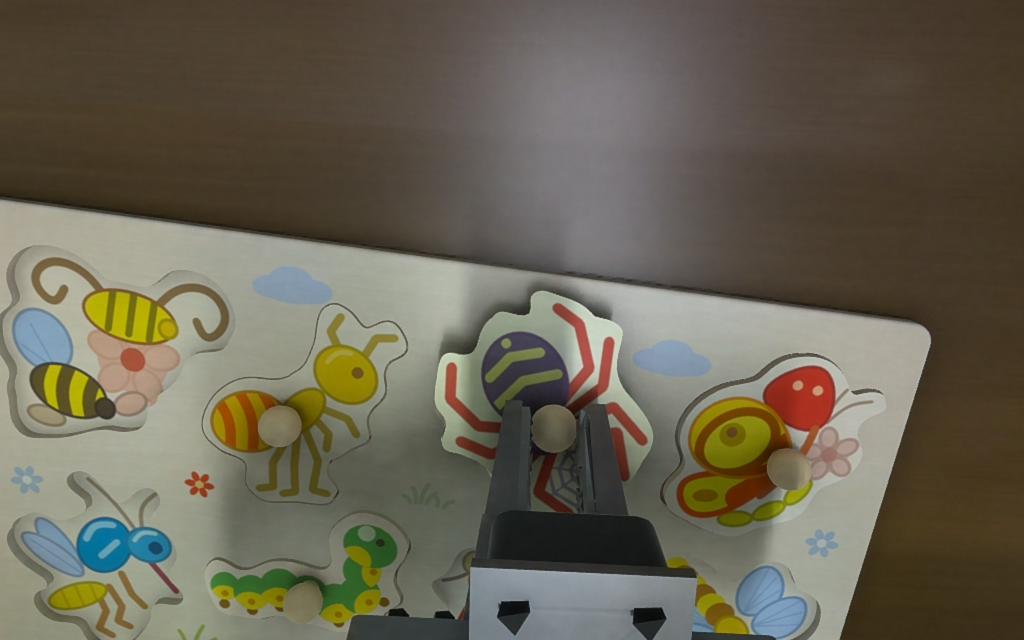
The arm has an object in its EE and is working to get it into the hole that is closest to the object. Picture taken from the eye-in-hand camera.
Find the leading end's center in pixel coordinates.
(546, 408)
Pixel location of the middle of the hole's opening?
(534, 415)
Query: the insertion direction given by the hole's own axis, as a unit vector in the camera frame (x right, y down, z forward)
[0.02, -0.26, 0.97]
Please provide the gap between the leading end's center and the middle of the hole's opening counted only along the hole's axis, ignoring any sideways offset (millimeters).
20 mm
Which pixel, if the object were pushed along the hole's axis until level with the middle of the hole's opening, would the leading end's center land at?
(544, 383)
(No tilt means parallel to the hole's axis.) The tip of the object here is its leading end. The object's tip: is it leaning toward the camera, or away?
away
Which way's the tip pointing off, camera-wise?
Away from the camera.
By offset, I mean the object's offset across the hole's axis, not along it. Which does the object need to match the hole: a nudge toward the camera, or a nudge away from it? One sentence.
It needs a nudge away from the camera.
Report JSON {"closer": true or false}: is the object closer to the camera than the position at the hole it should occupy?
{"closer": true}
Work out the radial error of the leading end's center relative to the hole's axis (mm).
11 mm
